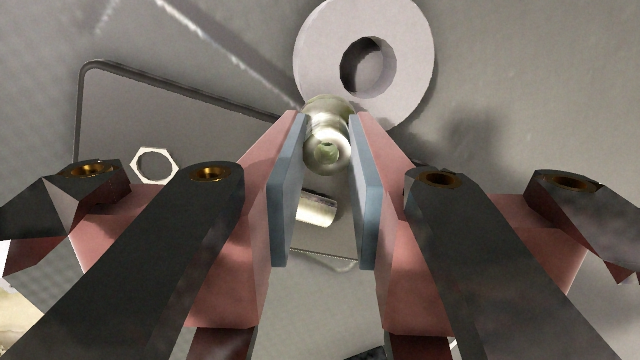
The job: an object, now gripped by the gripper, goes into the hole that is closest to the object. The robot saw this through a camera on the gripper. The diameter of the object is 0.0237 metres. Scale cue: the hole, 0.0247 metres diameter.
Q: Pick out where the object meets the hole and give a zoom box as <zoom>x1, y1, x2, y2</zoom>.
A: <zoom>210, 0, 450, 240</zoom>
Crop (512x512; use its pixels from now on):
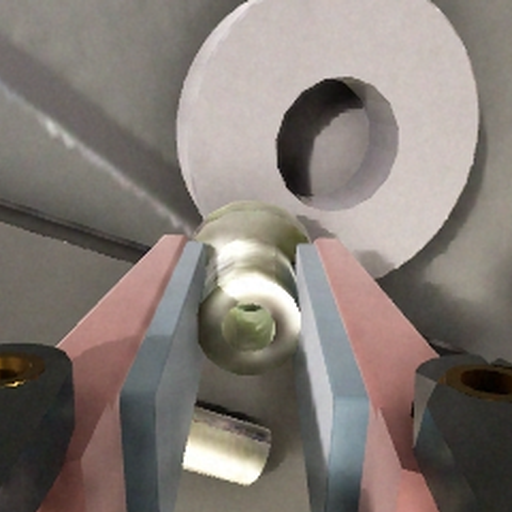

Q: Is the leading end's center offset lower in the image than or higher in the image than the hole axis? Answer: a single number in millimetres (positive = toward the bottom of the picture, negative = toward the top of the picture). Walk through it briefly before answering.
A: Leading end at (250, 265), hole at (338, 147)
Gap along the axis ≈ 13.8 mm
Pushed straight in, it lands at (237, 246)
Its miss has a component of 96.3 px toward the bottom of the picture
Scale that way ≈ 5.12 px/mm
Offset = 96.3 / 5.12 = 18.8 mm
Answer: 18.8

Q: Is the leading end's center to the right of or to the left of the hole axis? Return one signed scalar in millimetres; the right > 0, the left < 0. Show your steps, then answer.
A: Leading end at (250, 265), hole at (338, 147)
Gap along the axis ≈ 13.8 mm
Pushed straight in, it lands at (237, 246)
Its miss has a component of 96.8 px to the left
Scale that way ≈ 4.86 px/mm
Offset = 96.8 / 4.86 = 19.9 mm
Answer: -19.9

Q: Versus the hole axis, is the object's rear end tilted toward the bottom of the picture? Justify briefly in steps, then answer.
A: Leading end at (250, 265)
20 mm back along its center line: (250, 308)
If it were straight, that would be at (275, 300)
The difference has a component of 7.6 px toward the bottom of the picture
At about 6.01 px/mm, that's 7.6 / 6.01 = 1.3 mm
Its rear end leans asin(1.3 / 20) = 4° that way, so its leading end points toward the top of the picture
Answer: Yes

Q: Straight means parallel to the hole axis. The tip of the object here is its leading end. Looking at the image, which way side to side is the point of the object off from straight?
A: Right

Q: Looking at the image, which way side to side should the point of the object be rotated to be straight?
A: Left

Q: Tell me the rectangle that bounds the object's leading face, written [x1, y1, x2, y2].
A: [186, 200, 315, 323]

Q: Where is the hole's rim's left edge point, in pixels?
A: (275, 148)

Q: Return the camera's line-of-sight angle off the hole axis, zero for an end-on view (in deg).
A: 19

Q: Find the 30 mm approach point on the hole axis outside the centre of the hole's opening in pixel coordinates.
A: (398, 169)

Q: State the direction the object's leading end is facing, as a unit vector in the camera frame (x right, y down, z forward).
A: [0.03, -0.50, 0.86]

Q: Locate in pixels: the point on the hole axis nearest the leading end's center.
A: (362, 155)
